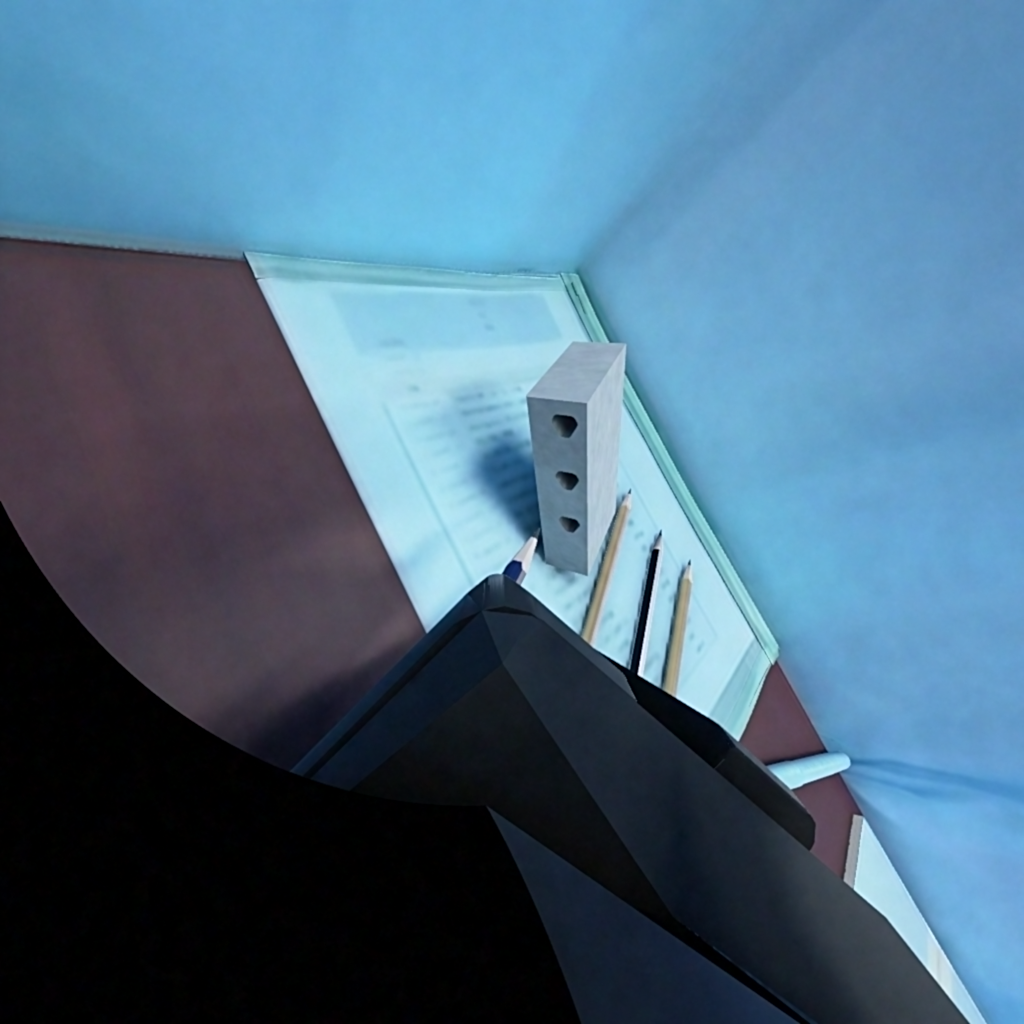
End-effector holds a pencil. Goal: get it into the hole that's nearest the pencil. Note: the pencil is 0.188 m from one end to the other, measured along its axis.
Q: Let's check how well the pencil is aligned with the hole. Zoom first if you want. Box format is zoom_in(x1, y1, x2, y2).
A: zoom_in(480, 440, 650, 610)
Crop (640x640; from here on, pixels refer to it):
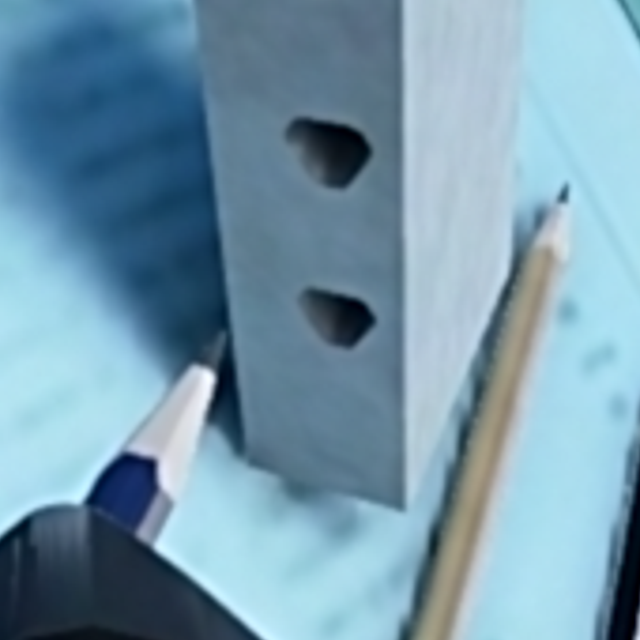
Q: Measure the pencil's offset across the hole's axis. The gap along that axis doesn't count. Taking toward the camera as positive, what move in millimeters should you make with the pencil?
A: -1.6 mm
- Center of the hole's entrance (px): (328, 151)
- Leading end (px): (225, 331)
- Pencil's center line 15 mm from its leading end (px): (162, 448)
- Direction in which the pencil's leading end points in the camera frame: [0.40, -0.64, 0.66]
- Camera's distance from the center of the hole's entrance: 15.6 cm
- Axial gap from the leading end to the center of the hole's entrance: 28.7 mm
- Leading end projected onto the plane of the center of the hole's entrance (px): (334, 142)
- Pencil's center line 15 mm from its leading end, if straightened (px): (155, 451)
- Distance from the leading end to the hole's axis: 1.6 mm
